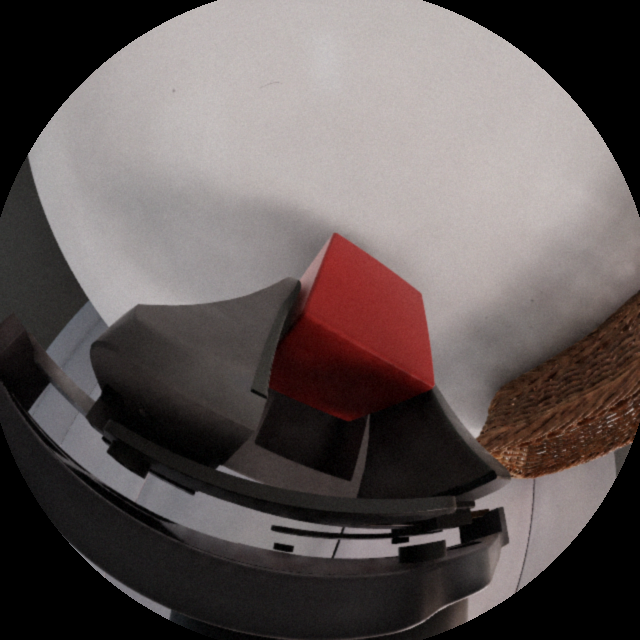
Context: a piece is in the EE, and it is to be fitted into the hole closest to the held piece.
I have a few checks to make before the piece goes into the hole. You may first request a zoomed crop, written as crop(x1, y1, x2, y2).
crop(180, 210, 500, 530)
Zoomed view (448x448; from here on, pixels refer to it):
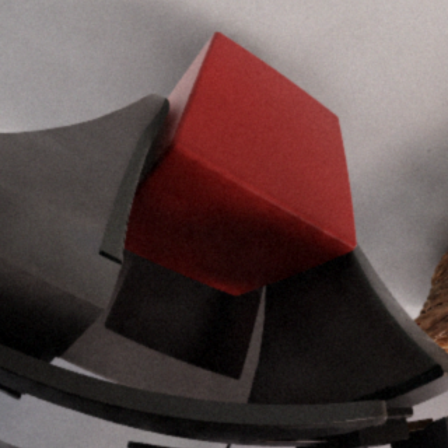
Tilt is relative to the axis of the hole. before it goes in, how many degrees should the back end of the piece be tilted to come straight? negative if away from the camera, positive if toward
+2°
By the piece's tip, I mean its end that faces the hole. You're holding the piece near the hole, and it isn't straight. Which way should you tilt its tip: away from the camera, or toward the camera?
away
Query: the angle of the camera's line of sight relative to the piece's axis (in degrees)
39 degrees
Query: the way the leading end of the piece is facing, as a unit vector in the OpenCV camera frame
[-0.49, 0.53, 0.69]
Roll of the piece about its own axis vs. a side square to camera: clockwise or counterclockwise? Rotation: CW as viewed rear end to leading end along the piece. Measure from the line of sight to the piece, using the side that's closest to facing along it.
Counterclockwise
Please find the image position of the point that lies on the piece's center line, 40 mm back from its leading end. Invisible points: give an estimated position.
(260, 144)
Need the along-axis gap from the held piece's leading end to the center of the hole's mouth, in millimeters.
5.3 mm
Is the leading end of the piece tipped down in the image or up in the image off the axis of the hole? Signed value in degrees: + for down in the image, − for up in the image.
3
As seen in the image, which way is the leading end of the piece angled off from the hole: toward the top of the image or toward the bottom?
bottom
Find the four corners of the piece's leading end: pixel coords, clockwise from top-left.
(147, 126), (251, 185), (235, 297), (97, 237)
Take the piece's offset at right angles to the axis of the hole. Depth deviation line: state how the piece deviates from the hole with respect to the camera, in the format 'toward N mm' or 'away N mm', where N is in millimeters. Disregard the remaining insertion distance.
away 7.7 mm
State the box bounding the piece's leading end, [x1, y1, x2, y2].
[97, 126, 251, 297]
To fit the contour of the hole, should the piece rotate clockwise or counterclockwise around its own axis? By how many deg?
Clockwise, 4 degrees
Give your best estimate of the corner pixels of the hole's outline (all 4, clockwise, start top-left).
(163, 194), (270, 256), (239, 380), (102, 327)
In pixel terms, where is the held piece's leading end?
(188, 207)
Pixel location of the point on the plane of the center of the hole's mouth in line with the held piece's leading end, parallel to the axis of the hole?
(181, 212)
